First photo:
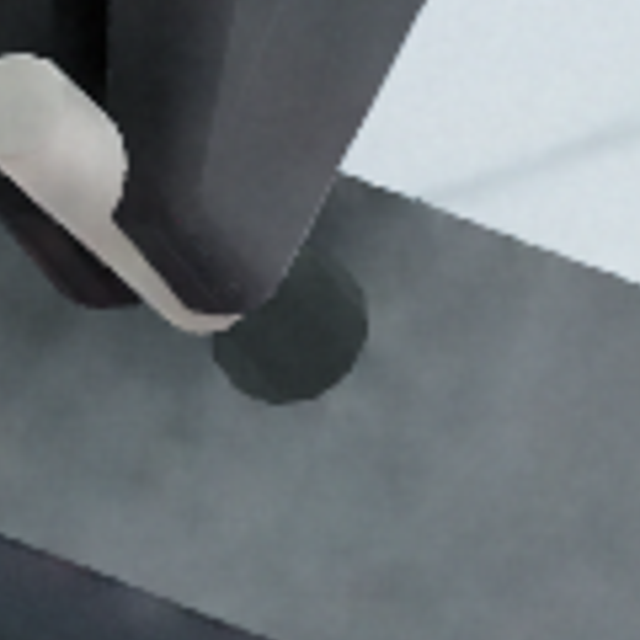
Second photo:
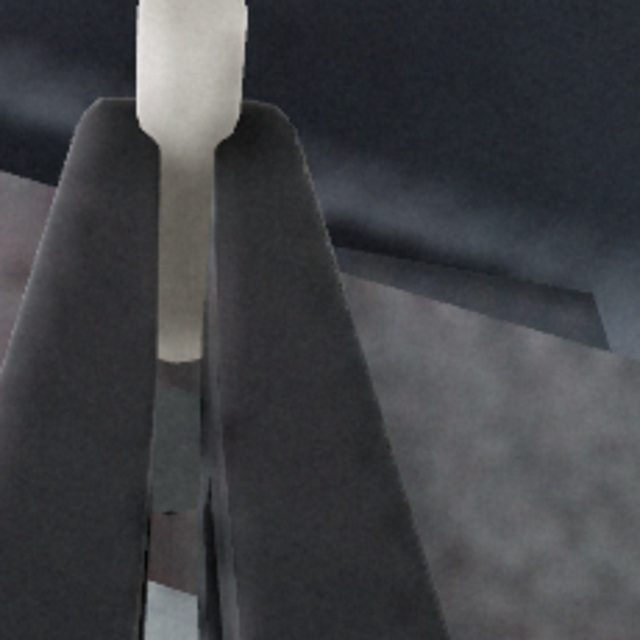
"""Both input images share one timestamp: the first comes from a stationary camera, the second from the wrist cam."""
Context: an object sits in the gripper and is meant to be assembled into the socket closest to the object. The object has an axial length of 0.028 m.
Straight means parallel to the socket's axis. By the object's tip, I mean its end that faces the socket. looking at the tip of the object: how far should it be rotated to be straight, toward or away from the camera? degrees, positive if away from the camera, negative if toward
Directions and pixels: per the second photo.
+1.5°

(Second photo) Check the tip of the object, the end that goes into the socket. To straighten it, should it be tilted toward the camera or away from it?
Away from it

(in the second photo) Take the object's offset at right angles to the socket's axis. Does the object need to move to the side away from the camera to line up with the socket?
No

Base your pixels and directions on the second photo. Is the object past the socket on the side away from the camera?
Yes

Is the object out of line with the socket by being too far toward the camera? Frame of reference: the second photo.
No
